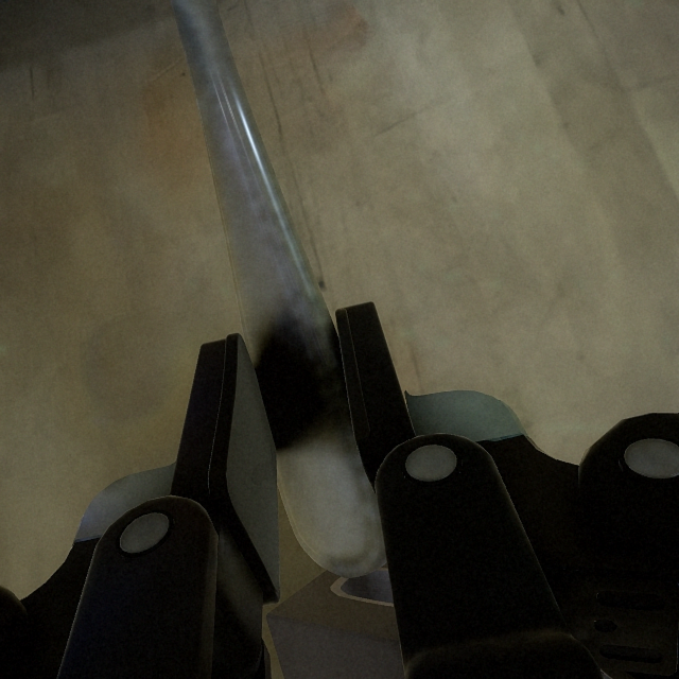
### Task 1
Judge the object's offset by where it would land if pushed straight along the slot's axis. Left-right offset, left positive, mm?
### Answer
7 mm
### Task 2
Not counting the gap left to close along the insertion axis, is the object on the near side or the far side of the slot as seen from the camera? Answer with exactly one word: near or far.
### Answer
near
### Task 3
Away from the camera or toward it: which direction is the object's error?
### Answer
Toward the camera.
